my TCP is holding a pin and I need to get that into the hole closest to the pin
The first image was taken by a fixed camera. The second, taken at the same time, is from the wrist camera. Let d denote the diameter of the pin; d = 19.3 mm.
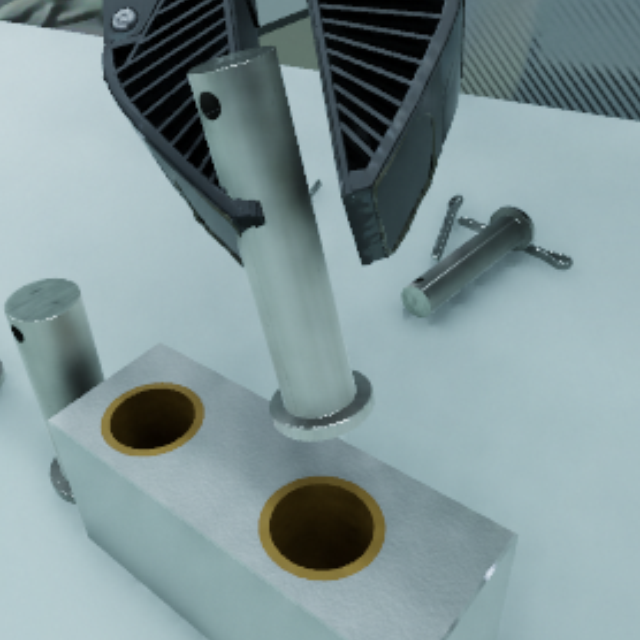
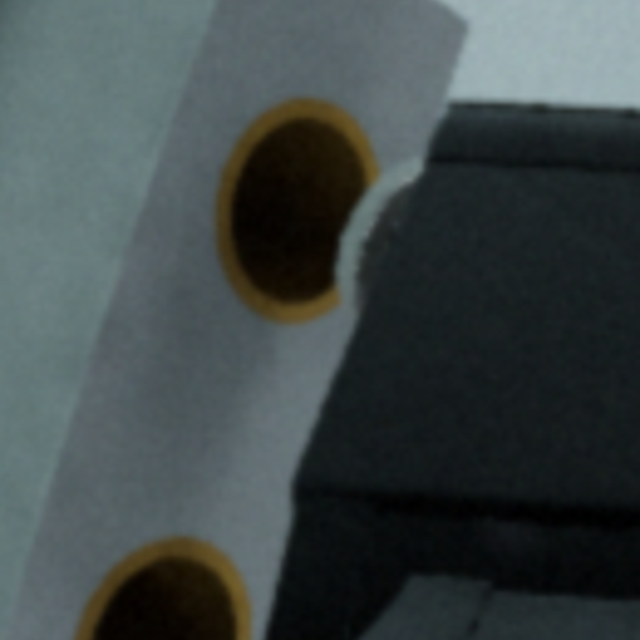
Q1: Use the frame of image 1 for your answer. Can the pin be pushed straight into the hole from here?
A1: Not yet. Swing the pin's tail end 10 deg right and 8 deg toward the camera, pivoting on its leading end. Shift the pin 1.3 mm left and 7.4 mm toward the camera. Then slide it straight in.
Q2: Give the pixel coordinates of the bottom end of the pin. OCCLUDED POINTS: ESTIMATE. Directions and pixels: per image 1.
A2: (323, 408)
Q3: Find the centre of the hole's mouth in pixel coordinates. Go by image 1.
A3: (321, 524)
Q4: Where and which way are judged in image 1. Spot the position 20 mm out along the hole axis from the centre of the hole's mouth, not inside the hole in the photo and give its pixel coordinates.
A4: (317, 454)
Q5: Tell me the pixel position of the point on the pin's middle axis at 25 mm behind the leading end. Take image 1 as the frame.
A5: (291, 290)
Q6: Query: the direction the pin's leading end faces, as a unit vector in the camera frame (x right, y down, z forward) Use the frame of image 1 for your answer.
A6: [0.26, 0.86, 0.44]
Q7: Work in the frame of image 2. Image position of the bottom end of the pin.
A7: (414, 248)
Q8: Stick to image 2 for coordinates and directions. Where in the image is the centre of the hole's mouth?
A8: (302, 211)
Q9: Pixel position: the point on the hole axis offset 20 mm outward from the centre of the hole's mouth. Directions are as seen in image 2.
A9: (434, 231)
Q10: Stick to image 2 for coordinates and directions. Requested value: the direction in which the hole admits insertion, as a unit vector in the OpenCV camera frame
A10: [-0.81, -0.13, 0.57]
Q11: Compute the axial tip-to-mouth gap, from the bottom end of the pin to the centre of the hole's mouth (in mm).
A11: 24.3
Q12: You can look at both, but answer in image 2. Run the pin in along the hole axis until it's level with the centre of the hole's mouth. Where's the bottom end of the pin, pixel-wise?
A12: (250, 222)
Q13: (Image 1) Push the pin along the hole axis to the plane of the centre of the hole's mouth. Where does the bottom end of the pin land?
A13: (326, 494)
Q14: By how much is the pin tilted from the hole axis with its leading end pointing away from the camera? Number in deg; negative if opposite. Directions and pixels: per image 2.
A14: 3
